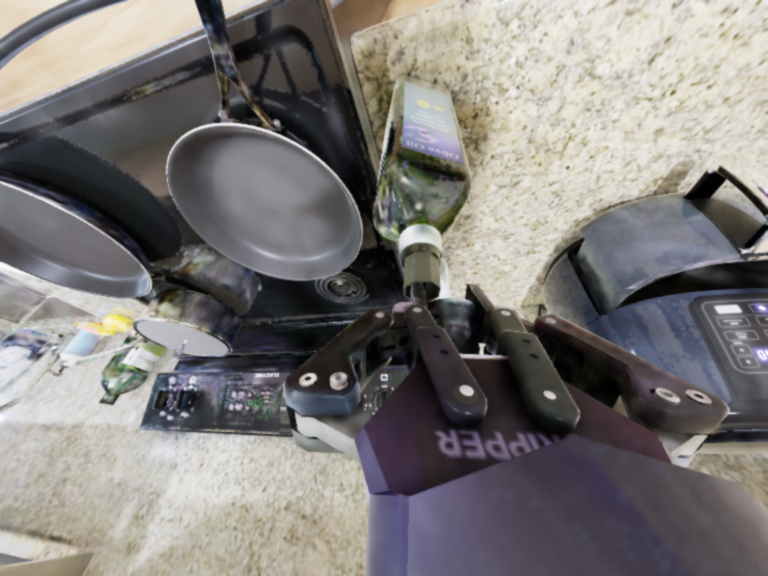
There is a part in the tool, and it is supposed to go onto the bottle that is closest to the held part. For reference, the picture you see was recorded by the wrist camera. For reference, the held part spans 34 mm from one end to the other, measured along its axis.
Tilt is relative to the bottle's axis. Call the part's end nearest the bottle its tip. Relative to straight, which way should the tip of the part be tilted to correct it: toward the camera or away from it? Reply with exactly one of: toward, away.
away
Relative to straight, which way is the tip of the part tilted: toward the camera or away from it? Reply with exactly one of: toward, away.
toward
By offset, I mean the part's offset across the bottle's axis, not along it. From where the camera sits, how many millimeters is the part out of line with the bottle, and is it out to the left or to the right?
15.9 mm, to the right
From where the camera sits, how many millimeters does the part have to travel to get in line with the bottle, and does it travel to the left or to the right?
15.9 mm, to the left
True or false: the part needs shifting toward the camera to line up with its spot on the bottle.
False
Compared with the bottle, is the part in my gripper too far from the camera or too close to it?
It's too close to the camera.
